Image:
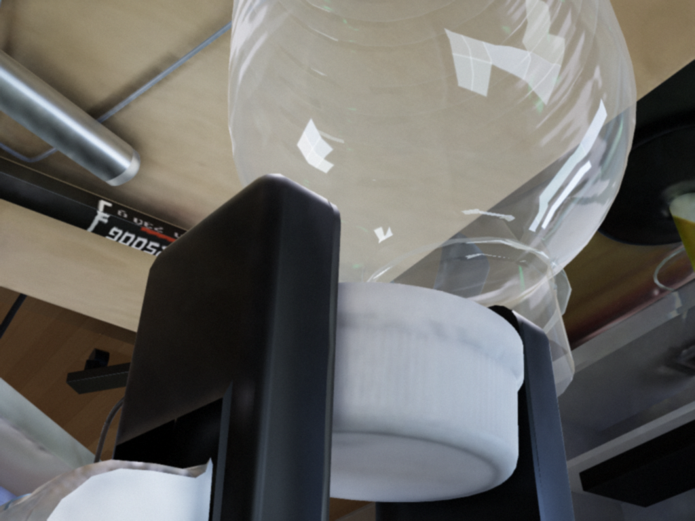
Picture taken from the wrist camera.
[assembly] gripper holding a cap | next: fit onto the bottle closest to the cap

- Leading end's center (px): (376, 348)
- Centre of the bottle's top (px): (462, 316)
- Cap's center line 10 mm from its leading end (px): (371, 448)
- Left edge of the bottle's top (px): (354, 329)
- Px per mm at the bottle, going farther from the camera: 4.3
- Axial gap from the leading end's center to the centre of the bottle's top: 14 mm
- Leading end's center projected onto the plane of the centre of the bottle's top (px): (367, 239)
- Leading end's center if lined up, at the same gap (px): (479, 416)

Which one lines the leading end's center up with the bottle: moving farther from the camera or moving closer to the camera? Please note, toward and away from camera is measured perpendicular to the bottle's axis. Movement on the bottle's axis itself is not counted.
Farther

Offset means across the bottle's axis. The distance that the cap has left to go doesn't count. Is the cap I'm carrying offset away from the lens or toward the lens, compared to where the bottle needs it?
It's offset toward the lens.

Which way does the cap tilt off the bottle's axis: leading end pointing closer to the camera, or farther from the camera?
Closer

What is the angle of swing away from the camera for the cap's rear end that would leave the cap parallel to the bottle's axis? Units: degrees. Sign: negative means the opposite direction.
-7

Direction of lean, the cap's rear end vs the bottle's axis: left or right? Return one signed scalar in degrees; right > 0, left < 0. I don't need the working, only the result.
-8

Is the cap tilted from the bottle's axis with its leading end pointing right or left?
Right
